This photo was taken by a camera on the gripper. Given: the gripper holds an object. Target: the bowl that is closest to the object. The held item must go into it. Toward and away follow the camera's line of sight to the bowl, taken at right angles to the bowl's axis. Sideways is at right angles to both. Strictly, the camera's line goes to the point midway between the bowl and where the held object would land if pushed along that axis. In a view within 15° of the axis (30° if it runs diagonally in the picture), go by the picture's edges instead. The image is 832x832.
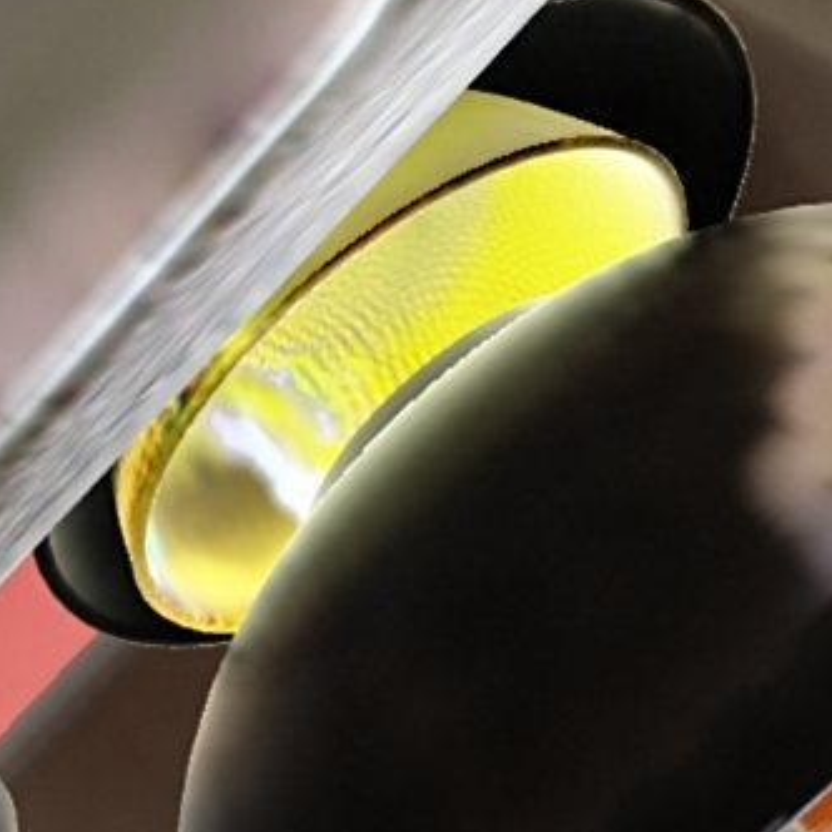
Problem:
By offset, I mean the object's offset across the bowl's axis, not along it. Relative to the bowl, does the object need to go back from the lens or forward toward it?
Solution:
Back from the lens, 5.6 mm.
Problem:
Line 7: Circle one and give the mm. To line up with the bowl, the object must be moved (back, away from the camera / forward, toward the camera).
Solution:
Back, away from the camera, 5.6 mm
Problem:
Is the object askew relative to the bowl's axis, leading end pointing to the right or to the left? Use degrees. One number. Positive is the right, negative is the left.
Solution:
-1.3
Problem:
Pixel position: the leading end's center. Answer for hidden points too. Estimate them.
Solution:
(465, 448)
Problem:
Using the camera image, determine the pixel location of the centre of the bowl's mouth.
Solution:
(434, 415)
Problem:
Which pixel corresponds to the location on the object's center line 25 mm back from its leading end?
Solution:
(569, 560)
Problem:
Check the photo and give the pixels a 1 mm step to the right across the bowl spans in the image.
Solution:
6.0
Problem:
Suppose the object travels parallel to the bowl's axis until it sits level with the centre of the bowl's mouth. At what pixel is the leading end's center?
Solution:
(426, 403)
